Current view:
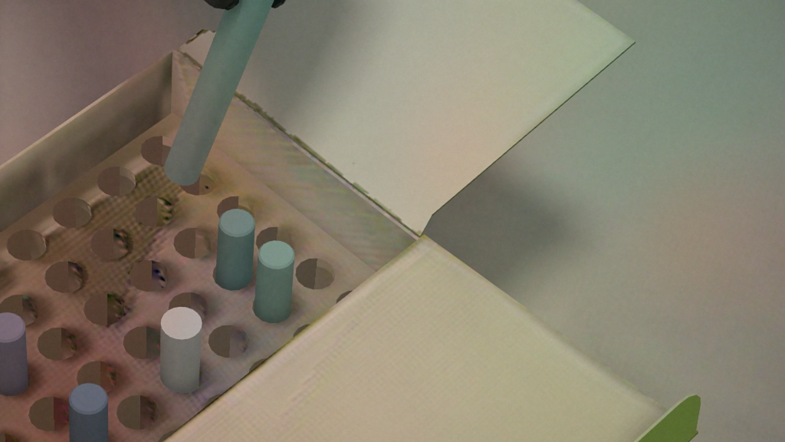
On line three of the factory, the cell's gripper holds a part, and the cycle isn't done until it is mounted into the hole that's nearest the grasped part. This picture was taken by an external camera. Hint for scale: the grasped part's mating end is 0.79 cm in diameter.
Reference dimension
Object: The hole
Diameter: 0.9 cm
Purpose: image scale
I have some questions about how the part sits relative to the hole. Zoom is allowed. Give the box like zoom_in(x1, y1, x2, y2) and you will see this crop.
zoom_in(0, 40, 280, 320)
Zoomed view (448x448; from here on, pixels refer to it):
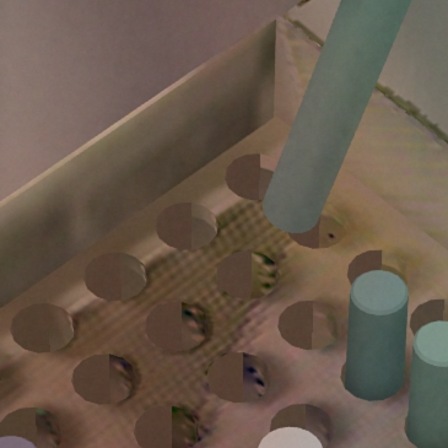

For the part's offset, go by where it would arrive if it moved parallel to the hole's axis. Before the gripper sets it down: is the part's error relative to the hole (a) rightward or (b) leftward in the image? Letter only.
b

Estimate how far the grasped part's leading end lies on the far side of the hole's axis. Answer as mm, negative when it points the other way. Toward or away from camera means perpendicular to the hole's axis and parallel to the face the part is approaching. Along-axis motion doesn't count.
+2

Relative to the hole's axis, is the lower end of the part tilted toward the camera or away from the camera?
away

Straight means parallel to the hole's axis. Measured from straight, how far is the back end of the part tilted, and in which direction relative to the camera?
2°, toward the camera

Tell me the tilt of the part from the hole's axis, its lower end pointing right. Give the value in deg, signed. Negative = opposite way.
-13

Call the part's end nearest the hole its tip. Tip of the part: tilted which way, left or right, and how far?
13° to the left

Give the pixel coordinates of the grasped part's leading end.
[289, 212]

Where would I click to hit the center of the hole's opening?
[309, 325]

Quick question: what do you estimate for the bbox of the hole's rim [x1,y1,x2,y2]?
[277, 300, 341, 349]

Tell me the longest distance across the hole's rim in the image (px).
64 px

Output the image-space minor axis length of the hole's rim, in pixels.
49 px

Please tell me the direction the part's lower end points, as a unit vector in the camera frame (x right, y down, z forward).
[-0.31, 0.59, 0.74]

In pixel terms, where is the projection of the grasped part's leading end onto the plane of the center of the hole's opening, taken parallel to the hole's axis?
[286, 315]

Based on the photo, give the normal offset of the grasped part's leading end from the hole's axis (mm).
4 mm
